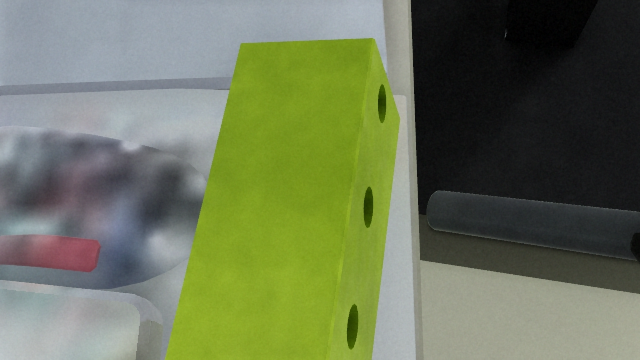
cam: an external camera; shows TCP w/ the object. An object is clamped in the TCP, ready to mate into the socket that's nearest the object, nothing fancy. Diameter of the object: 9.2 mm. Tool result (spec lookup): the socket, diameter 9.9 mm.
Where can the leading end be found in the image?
(435, 209)
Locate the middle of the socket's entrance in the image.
(368, 207)
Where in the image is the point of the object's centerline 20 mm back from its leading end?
(518, 220)
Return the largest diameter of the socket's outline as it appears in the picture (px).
42
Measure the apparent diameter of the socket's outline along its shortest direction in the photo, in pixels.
10
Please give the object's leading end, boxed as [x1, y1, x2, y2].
[424, 190, 445, 229]
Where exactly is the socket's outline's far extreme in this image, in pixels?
(373, 207)
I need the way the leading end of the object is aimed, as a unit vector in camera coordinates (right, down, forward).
[-0.75, -0.08, 0.65]
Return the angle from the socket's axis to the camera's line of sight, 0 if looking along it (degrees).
77
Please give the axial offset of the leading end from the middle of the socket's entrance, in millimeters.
15.6
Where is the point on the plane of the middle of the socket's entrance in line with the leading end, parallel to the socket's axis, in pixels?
(368, 207)
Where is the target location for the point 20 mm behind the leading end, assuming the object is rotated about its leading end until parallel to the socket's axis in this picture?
(527, 213)
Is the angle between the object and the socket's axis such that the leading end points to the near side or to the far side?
far side
